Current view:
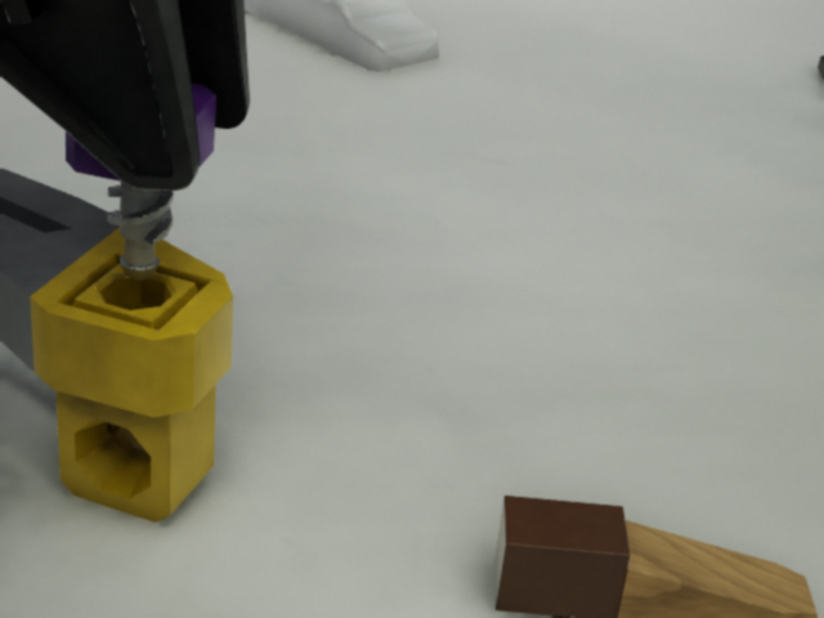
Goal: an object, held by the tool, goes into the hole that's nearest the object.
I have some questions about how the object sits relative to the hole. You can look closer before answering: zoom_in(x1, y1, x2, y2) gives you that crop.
zoom_in(40, 140, 240, 340)
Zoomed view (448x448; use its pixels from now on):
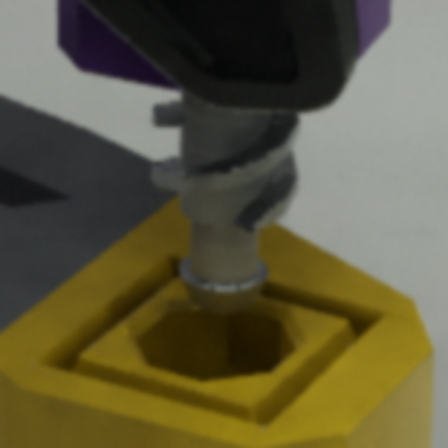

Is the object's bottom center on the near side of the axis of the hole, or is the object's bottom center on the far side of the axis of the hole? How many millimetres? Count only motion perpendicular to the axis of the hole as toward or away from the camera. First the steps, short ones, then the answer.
Bottom at (223, 299), hole at (216, 336)
Gap along the axis ≈ 1.8 mm
Pushed straight in, it lands at (223, 319)
Its miss has a component of 16.5 px to the far side
Scale that way ≈ 6.15 px/mm
Offset = 16.5 / 6.15 = 2.7 mm
So: 2.7 mm to the far side

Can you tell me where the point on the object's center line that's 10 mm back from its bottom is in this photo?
(225, 190)

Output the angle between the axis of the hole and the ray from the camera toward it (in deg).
60

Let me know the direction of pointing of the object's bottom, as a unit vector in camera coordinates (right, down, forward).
[-0.12, 0.85, 0.51]

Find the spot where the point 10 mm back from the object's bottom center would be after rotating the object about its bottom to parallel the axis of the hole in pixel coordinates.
(222, 189)

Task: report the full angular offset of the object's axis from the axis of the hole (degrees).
1
